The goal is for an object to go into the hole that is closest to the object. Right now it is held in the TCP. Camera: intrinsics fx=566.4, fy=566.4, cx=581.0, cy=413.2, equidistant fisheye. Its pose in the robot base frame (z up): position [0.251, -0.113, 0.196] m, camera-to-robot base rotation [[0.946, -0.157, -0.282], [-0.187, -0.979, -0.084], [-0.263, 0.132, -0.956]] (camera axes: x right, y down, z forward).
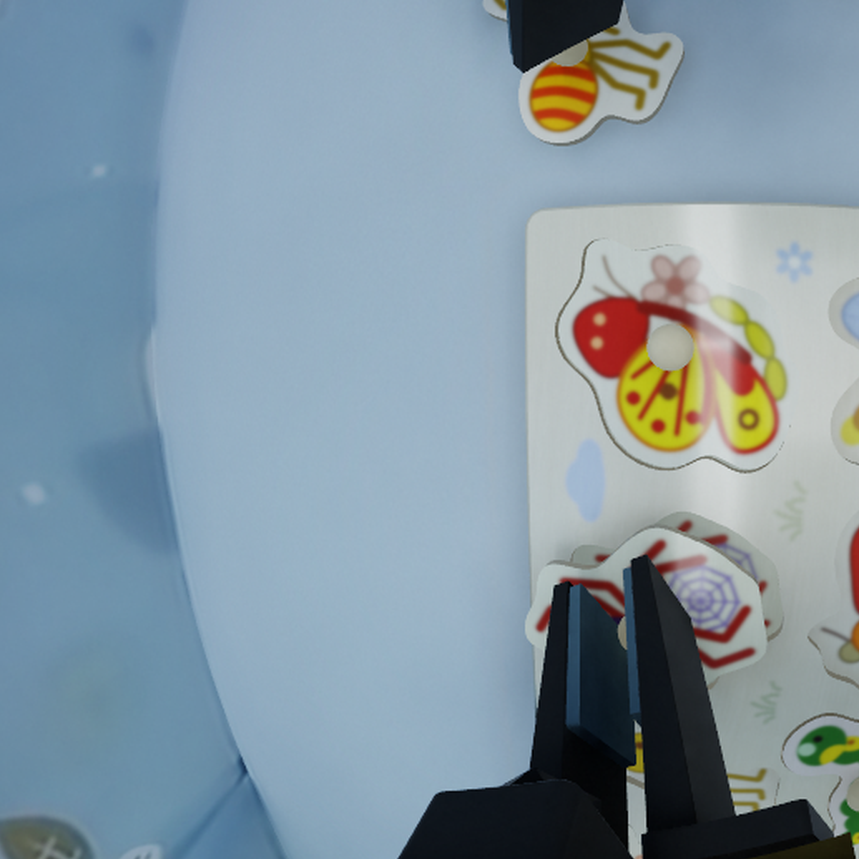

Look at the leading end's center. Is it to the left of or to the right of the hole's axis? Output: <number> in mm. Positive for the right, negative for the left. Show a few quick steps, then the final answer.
Leading end at (644, 629), hole at (667, 610)
Gap along the axis ≈ 12.6 mm
Pushed straight in, it lands at (651, 609)
Its miss has a component of 16.0 px to the left
Scale that way ≈ 3.31 px/mm
Offset = 16.0 / 3.31 = 4.8 mm
Final answer: -4.8
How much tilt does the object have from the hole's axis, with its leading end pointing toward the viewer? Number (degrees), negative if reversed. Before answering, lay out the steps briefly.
If it were straight, the object would be seen about 31° from end-on
It's seen about 29° from end-on
Its rear end leans 31 - 29 = 2° toward the viewer, so its leading end points away from the viewer
Final answer: -2
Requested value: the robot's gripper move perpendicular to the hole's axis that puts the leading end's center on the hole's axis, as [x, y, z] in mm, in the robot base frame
[4.9, -1.0, 0.0]
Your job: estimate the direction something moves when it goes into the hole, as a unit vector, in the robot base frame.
[0.00, 0.00, -1.00]
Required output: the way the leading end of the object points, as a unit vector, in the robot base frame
[-0.02, -0.01, -1.00]
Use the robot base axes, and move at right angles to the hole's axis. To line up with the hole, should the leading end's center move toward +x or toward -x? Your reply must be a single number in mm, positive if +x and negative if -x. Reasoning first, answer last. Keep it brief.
Move to the right ≈ 4.8 mm, along [0.92, -0.40, 0.00]
Move away from the viewer ≈ -1.1 mm, along [-0.40, -0.92, 0.00]
x: 4.8 × 0.92 + -1.1 × -0.4 = 4.9 mm
Final answer: +4.9
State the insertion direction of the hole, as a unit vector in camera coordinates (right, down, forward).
[0.26, -0.13, 0.96]
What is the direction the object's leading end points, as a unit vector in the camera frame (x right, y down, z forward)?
[0.24, -0.12, 0.96]
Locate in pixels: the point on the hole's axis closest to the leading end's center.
(661, 631)
